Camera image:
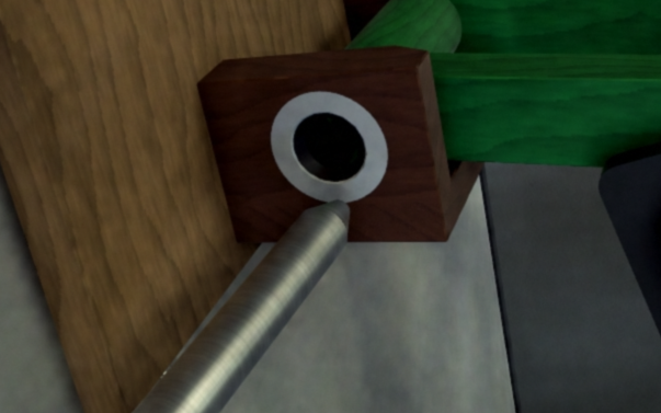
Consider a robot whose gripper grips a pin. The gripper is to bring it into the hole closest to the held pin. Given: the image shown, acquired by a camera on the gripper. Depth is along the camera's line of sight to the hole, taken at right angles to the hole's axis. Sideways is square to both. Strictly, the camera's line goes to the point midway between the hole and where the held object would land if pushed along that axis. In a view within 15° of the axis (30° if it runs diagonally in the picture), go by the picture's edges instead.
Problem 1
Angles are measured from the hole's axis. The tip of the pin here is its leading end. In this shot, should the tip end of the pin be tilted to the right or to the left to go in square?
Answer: It should be tilted to the left.

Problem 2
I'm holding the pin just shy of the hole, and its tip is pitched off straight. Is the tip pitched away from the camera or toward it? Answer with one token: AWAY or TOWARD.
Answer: TOWARD

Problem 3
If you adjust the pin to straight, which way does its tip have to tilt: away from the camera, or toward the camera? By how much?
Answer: Away from the camera, 3 degrees

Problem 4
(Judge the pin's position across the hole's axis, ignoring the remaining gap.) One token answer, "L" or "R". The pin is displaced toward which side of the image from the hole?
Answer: R

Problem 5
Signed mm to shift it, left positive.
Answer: 7.7 mm

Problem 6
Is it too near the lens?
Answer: No

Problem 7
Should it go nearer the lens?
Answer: Yes

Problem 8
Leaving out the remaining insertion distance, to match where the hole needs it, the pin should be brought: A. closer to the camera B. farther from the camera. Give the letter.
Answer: A
